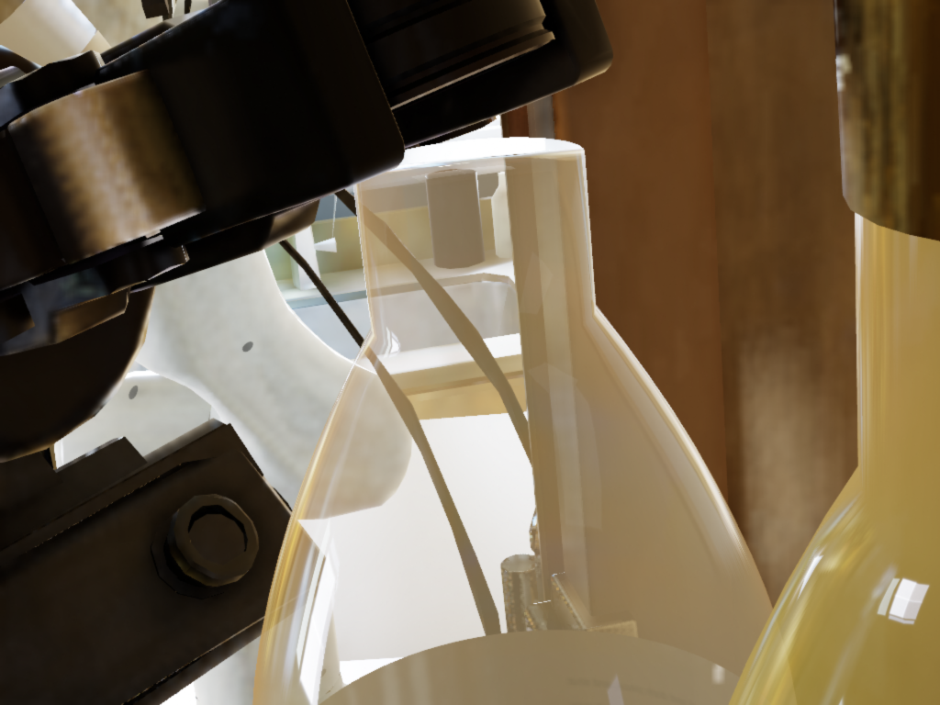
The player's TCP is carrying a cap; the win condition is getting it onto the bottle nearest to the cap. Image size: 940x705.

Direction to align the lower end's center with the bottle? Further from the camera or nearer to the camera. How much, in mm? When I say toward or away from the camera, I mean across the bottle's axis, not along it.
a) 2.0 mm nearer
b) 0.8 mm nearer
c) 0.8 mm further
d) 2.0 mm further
a

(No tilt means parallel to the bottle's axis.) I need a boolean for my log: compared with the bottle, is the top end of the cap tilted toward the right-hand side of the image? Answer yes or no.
no

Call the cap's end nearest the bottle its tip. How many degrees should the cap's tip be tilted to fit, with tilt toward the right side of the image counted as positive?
-17°

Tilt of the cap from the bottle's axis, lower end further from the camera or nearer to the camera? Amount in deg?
nearer, 9 deg

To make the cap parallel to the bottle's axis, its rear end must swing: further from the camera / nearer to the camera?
nearer
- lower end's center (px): (427, 96)
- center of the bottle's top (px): (468, 161)
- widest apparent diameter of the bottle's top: 235 px
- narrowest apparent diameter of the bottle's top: 46 px
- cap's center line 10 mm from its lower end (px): (390, 8)
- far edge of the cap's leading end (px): (435, 95)
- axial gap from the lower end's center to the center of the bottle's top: 7.1 mm
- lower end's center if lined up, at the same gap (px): (461, 95)
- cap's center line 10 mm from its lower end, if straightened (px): (417, 1)
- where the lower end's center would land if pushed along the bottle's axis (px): (434, 161)
